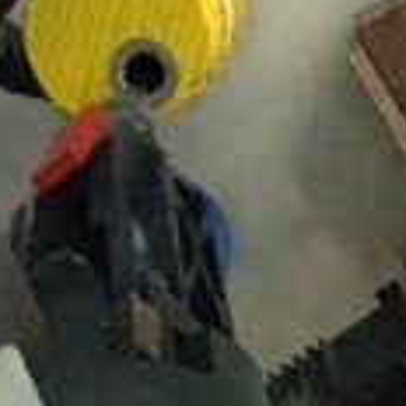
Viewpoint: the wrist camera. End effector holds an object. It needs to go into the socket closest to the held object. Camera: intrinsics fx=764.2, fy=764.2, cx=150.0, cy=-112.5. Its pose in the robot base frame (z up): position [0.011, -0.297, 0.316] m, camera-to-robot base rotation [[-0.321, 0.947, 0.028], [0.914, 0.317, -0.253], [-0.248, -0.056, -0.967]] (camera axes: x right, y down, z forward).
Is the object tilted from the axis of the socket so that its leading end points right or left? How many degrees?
Hard to tell from this view: somewhere between 31 deg left and 18 deg right. I'd look again from closer, or from another side.

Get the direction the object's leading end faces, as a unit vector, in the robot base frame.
[-0.12, -0.17, -0.98]

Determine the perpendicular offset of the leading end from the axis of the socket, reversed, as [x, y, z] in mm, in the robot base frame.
[-7.9, 0.1, 0.0]

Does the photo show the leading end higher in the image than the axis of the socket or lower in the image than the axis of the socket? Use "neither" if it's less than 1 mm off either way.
lower

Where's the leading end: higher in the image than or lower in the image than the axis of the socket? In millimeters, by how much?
lower, 7.5 mm

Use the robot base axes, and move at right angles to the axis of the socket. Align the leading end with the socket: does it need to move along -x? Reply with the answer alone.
yes

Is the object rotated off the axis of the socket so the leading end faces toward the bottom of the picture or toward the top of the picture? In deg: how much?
Unclear from this view: somewhere between 36 deg up and 11 deg down. A closer look or another angle would help.

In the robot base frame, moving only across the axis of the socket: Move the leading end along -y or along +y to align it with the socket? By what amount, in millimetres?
+y, 0.1 mm

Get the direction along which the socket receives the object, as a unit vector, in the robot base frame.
[0.00, 0.00, -1.00]
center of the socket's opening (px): (143, 74)
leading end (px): (131, 101)
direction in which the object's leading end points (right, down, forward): [0.12, -0.12, 0.99]
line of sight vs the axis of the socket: 18 deg
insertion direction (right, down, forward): [0.25, 0.06, 0.97]

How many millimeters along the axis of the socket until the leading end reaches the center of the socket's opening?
Hard to tell from this far: roughly 0 to 22 mm. A closer look would help.
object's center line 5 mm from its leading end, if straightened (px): (127, 104)
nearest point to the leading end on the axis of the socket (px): (140, 76)
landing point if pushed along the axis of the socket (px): (134, 98)
